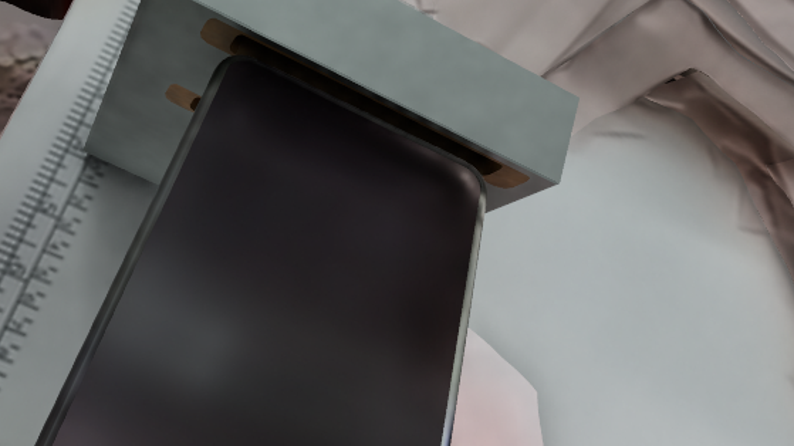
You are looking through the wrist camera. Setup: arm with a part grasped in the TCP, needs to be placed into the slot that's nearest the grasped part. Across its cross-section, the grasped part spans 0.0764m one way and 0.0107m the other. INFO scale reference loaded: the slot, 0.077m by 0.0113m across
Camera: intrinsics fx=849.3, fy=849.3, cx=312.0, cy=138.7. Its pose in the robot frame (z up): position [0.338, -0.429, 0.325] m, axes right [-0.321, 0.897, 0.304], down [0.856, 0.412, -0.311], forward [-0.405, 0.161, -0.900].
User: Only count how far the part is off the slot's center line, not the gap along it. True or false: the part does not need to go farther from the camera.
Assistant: True
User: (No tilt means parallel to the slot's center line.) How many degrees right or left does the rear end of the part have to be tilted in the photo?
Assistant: 2° left.
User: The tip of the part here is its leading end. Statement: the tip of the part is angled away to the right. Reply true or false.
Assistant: false
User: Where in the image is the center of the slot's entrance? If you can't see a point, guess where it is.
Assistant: (367, 109)
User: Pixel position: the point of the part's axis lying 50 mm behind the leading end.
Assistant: (307, 278)
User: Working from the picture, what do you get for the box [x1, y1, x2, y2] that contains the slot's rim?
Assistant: [226, 32, 505, 177]
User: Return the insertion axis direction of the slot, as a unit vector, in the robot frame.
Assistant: [-1.00, 0.00, 0.00]
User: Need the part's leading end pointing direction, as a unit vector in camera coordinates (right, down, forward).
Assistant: [0.25, -0.72, 0.65]
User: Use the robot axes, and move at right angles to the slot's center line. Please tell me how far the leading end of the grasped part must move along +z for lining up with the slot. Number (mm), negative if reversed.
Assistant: 4
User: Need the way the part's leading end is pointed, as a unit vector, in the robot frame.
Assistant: [-0.96, 0.03, -0.28]
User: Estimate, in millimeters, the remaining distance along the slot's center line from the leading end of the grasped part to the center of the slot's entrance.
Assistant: 2 mm
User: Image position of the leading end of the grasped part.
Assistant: (356, 119)
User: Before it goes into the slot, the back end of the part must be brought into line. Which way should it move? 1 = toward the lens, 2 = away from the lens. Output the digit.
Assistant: 2
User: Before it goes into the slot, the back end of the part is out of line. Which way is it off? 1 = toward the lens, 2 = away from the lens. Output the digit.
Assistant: 1
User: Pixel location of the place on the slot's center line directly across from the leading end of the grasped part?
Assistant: (365, 115)
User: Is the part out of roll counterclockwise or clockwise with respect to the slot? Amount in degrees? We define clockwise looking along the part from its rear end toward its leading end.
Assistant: Counterclockwise, 3°
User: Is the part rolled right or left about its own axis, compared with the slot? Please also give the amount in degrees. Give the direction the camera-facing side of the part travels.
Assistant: Left, 3°
